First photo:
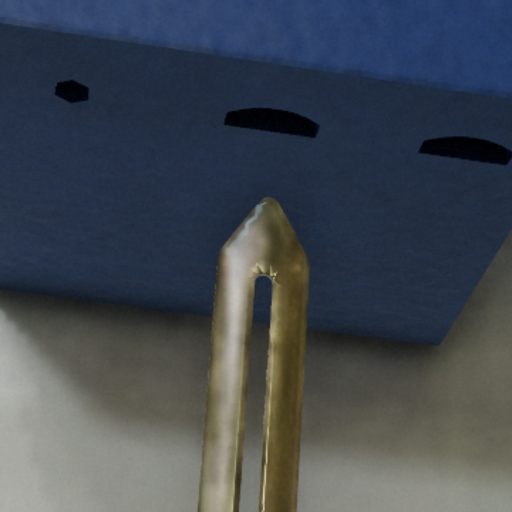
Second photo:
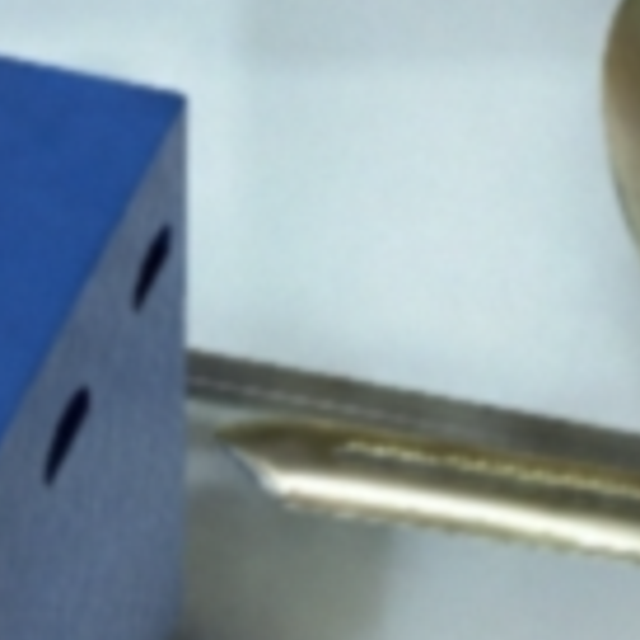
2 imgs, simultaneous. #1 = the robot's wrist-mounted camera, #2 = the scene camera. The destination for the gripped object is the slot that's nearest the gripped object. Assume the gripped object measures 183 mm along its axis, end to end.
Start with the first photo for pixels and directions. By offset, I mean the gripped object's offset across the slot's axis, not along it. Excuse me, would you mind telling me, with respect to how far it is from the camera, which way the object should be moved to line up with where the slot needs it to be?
Farther from the camera
